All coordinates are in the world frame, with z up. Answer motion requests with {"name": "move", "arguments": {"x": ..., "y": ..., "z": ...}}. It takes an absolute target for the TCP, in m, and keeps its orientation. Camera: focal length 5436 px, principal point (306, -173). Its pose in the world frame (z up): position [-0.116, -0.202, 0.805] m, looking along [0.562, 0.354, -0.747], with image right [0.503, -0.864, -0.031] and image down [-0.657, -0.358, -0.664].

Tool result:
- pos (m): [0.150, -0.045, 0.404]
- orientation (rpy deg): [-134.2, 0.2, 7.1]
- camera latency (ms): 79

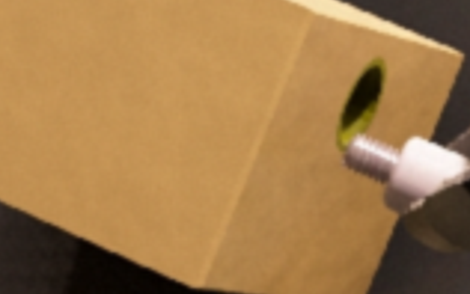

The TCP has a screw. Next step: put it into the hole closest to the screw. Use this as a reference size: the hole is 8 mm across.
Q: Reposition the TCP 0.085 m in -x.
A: {"name": "move", "arguments": {"x": 0.065, "y": -0.045, "z": 0.404}}
